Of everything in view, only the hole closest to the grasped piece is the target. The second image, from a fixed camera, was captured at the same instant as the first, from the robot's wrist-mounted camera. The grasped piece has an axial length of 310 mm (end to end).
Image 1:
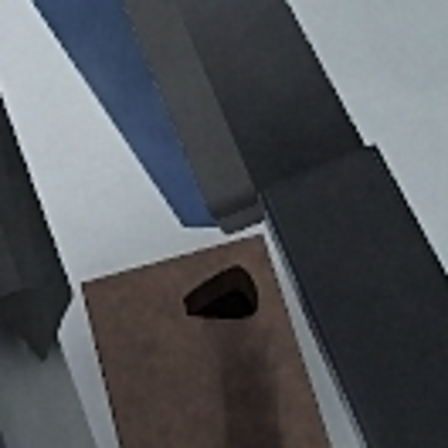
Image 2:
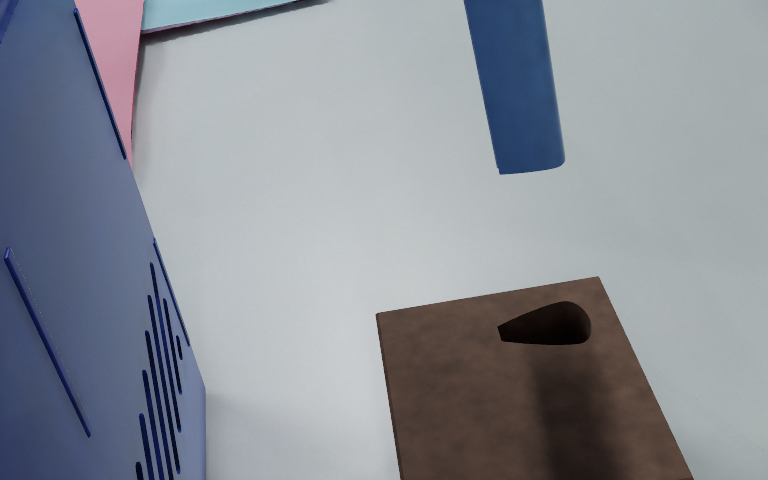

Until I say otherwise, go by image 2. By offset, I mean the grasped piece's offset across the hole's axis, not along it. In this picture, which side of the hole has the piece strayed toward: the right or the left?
It has strayed toward the left.
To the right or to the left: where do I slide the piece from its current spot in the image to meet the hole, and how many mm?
To the right, 1.4 mm
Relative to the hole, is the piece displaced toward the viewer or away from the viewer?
Away from the viewer
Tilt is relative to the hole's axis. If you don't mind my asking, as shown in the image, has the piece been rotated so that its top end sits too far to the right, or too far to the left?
Its top end sits 6° too far to the left.
